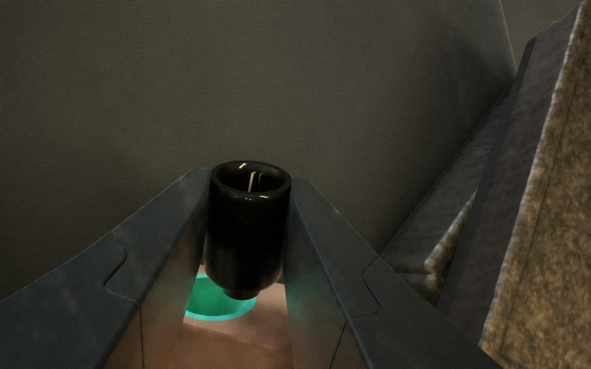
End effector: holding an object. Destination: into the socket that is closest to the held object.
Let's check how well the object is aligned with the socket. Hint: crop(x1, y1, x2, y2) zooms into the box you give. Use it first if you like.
crop(90, 99, 360, 369)
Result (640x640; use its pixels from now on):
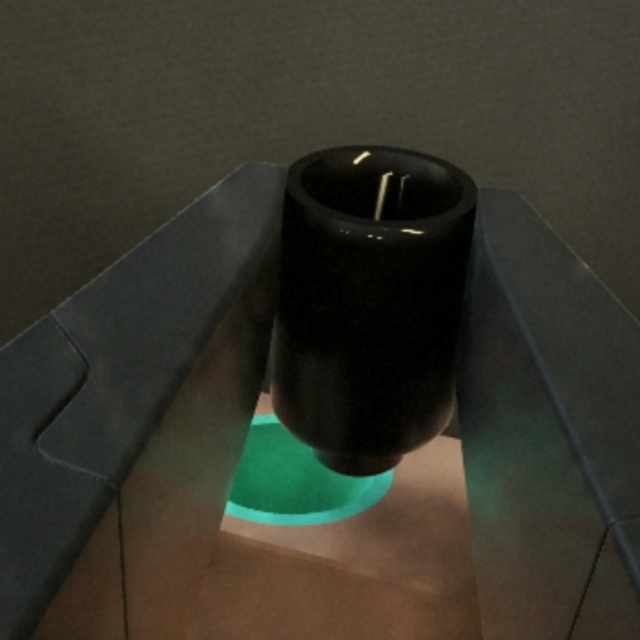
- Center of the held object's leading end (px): (357, 450)
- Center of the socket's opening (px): (287, 465)
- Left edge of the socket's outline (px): (199, 459)
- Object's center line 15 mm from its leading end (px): (369, 321)
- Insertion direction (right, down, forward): [-0.12, 0.94, 0.32]
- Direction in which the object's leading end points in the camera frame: [-0.12, 0.90, 0.42]
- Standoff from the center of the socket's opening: 7 mm
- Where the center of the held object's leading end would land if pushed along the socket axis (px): (351, 508)
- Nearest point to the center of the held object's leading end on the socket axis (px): (292, 409)
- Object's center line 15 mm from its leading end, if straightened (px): (372, 313)

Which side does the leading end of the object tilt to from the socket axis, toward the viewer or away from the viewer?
Away

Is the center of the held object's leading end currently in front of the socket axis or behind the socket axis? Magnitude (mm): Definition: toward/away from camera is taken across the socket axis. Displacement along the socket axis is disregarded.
7 mm in front

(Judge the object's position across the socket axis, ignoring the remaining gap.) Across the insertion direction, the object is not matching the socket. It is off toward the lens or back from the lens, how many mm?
Toward the lens, 7 mm.

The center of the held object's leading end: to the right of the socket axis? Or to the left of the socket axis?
Right

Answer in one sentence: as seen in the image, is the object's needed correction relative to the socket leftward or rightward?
Its needed correction is leftward.

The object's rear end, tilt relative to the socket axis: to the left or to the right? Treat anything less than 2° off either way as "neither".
neither

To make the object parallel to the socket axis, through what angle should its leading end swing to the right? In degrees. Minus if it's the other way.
-1
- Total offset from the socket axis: 10 mm
